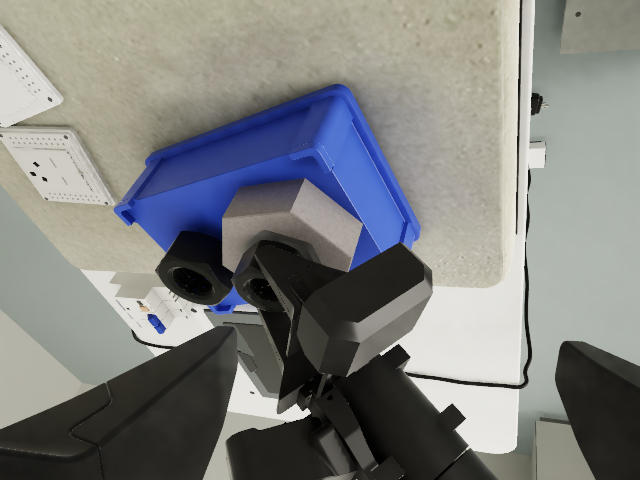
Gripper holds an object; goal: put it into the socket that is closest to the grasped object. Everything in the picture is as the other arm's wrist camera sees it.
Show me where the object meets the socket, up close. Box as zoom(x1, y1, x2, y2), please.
zoom(200, 180, 340, 320)
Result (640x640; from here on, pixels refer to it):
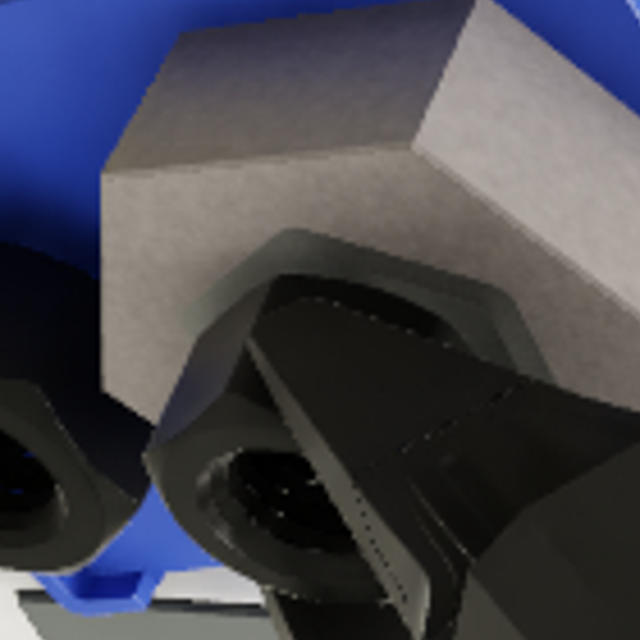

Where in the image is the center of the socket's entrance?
(380, 377)

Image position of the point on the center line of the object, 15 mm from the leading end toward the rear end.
(324, 452)

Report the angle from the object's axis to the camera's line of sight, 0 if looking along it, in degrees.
54°

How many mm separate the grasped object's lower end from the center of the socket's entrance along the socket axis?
0.8 mm

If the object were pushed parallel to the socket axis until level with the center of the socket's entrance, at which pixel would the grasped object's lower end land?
(358, 367)

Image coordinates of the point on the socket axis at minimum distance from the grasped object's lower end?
(378, 381)

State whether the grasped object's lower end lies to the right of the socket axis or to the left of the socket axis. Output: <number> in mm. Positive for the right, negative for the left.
-3.4

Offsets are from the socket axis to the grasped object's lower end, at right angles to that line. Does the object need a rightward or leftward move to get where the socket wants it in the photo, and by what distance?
Rightward, 3.4 mm

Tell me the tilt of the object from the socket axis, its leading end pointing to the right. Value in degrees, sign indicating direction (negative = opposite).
-1

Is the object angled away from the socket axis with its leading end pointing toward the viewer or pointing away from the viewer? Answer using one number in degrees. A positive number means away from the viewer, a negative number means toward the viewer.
0
